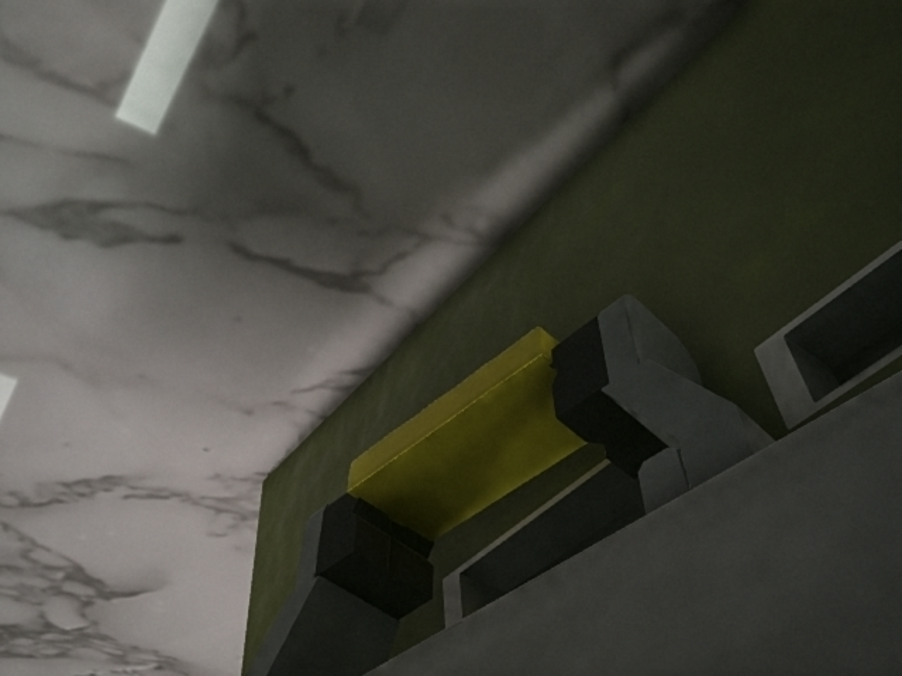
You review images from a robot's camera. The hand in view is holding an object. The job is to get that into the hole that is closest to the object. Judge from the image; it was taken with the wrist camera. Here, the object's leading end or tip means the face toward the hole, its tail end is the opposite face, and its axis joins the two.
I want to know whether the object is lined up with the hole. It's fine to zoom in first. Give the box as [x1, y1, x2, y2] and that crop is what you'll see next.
[330, 216, 790, 676]
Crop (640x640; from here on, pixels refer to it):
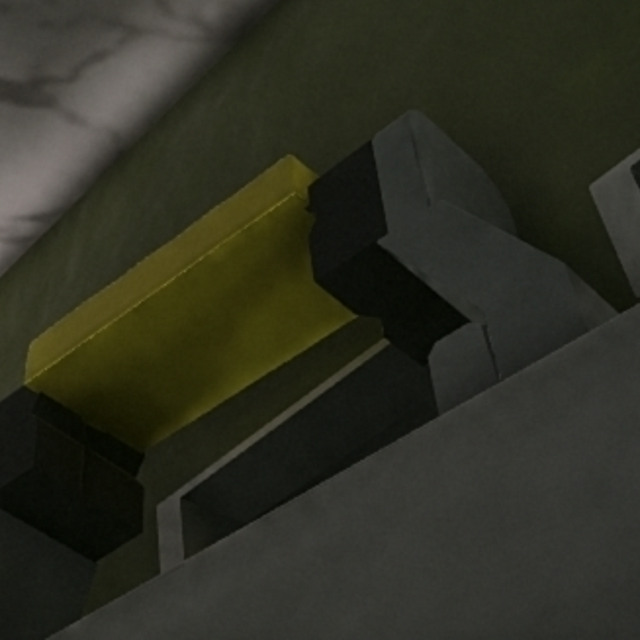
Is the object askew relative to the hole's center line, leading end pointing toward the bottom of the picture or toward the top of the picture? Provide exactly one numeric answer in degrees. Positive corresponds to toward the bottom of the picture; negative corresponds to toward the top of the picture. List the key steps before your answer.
Leading end at [262, 354]
10 mm back along its center line: [206, 313]
If it were straight, that would be at [199, 324]
The difference has a component of 12.2 px toward the top of the picture
At about 8.57 px/mm, that's 12.2 / 8.57 = 1.4 mm
Its tail end leans asin(1.4 / 10) = 8° that way, so its leading end points toward the bottom of the picture
Final answer: +8
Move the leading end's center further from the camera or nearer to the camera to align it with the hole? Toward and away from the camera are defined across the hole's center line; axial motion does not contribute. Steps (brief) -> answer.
Leading end at [262, 354], hole at [315, 448]
Gap along the axis ≈ 6.1 mm
Pushed straight in, it lands at [300, 372]
Its miss has a component of 44.3 px further from the camera
Scale that way ≈ 5.18 px/mm
Offset = 44.3 / 5.18 = 8.6 mm
Final answer: Nearer
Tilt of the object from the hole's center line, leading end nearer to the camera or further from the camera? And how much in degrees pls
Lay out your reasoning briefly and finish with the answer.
If it were straight, the object would be seen about 55° from end-on
It's seen about 54° from end-on
Its tail end leans 55 - 54 = 1° nearer to the camera, so its leading end points further from the camera
Final answer: 1° further
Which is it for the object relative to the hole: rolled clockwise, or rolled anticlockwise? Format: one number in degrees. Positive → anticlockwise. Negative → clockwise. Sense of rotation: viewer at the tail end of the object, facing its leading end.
+1
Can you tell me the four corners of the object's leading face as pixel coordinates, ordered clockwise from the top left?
[137, 413], [399, 242], [409, 285], [137, 456]
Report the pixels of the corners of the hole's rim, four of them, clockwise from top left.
[179, 497], [458, 292], [486, 387], [186, 589]
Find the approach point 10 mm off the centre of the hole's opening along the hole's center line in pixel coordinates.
[250, 420]
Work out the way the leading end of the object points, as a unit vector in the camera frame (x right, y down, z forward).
[0.70, 0.54, 0.46]
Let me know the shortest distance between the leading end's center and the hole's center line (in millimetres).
11.4
